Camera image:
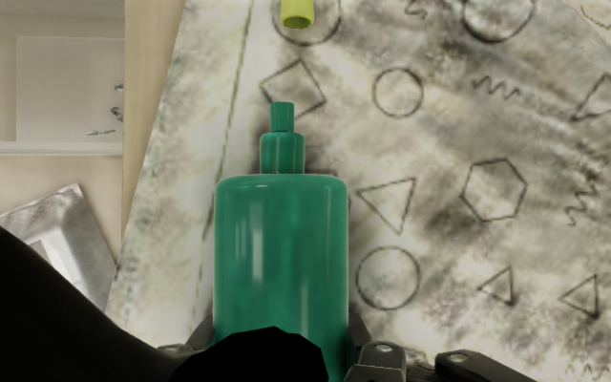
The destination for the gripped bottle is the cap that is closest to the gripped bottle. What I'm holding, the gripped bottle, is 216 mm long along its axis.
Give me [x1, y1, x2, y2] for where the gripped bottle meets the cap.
[180, 0, 400, 220]
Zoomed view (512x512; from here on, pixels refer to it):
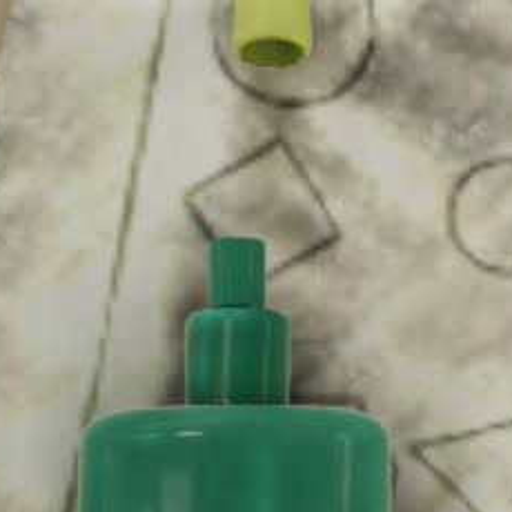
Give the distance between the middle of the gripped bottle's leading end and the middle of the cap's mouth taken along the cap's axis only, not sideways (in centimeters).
2.85 cm
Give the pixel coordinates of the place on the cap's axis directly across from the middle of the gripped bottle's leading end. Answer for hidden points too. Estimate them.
(270, 242)
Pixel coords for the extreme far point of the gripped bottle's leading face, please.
(238, 250)
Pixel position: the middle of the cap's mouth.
(272, 53)
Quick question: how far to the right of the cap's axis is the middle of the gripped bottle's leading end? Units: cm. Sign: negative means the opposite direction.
-0.50
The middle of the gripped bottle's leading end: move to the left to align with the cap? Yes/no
No
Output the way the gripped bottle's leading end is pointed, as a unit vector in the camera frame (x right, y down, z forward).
[0.00, -1.00, 0.02]
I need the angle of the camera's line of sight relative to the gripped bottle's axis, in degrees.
76.4 deg
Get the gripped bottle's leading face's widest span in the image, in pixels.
57 px
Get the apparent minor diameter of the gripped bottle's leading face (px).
14 px
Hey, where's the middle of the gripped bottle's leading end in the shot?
(237, 244)
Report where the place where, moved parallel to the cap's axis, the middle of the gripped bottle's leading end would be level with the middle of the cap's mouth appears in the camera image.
(238, 56)
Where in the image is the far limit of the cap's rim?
(271, 67)
